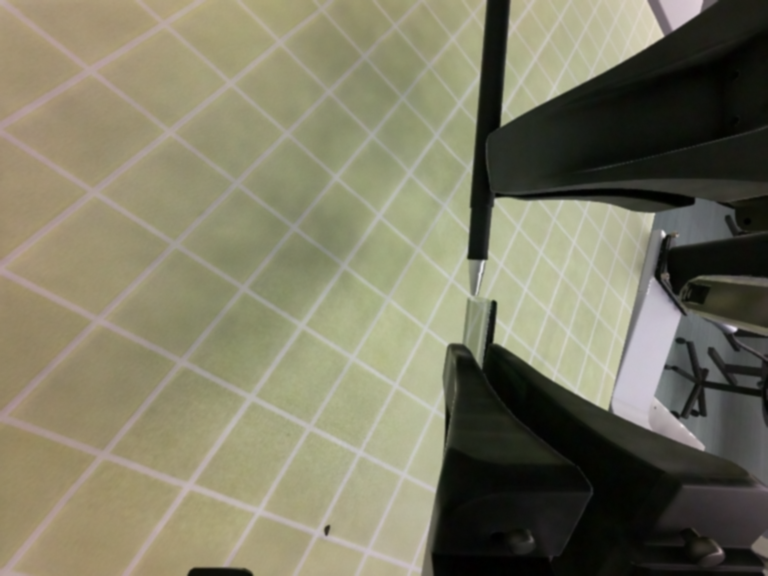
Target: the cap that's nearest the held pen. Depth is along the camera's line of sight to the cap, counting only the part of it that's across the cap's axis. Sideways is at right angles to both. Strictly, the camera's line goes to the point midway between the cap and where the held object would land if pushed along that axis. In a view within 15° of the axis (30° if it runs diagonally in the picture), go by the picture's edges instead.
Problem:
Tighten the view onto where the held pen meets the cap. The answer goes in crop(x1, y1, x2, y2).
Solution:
crop(410, 220, 510, 320)
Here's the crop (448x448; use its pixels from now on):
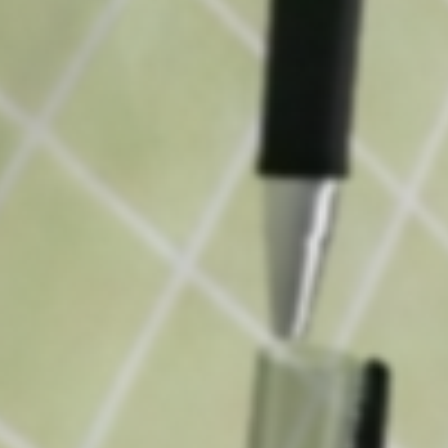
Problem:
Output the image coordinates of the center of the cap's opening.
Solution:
(308, 356)
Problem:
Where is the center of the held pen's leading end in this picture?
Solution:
(288, 338)
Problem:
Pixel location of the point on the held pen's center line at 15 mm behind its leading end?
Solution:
(301, 182)
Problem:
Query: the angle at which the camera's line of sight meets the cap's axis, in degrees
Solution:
76
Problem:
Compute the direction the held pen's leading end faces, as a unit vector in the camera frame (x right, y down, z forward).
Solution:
[-0.03, 0.99, 0.15]
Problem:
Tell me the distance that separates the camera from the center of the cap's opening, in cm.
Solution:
11.9 cm
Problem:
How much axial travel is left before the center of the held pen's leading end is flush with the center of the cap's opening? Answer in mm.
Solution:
1.5 mm
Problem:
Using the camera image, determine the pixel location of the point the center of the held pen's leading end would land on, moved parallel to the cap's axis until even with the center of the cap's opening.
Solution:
(286, 353)
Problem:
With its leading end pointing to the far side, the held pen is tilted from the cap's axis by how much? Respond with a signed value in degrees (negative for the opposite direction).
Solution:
-4
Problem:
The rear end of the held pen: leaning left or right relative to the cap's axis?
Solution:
left
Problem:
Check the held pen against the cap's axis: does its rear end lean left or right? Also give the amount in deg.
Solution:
2° left
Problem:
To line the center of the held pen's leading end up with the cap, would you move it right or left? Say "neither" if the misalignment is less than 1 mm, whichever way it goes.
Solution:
right
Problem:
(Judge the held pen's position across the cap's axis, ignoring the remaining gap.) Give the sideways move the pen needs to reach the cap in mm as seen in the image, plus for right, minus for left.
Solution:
+2.1 mm
